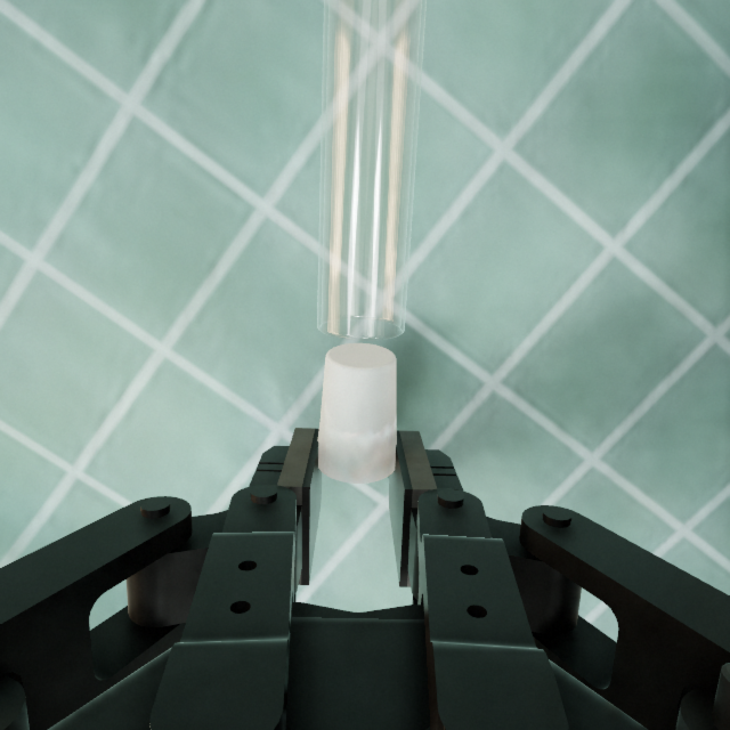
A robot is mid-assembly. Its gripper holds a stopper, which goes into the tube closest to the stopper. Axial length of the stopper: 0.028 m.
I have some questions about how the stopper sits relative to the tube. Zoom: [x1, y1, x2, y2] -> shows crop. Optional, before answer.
[270, 230, 530, 490]
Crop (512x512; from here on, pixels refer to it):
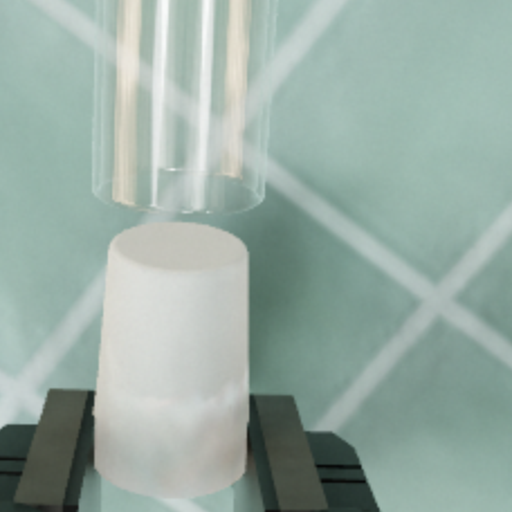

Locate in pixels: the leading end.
(178, 244)

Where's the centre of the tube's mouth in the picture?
(178, 193)

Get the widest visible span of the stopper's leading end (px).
140 px

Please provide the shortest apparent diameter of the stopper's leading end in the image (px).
53 px

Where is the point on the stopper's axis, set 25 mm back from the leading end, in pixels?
(170, 434)

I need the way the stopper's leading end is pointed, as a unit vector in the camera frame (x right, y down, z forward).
[0.04, -0.92, -0.39]

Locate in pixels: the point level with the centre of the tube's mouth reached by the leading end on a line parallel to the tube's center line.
(180, 200)

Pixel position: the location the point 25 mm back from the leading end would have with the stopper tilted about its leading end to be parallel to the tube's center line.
(170, 443)

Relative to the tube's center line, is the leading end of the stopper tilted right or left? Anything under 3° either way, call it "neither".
neither

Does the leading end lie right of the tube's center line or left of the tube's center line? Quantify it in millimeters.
right, 0.4 mm

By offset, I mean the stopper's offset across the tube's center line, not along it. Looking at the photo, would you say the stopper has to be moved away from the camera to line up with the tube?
Yes

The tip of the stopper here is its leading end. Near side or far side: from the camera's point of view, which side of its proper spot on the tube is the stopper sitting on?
Near side

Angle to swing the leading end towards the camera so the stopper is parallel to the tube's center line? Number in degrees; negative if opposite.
-5

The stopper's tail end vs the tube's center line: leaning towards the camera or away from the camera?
away
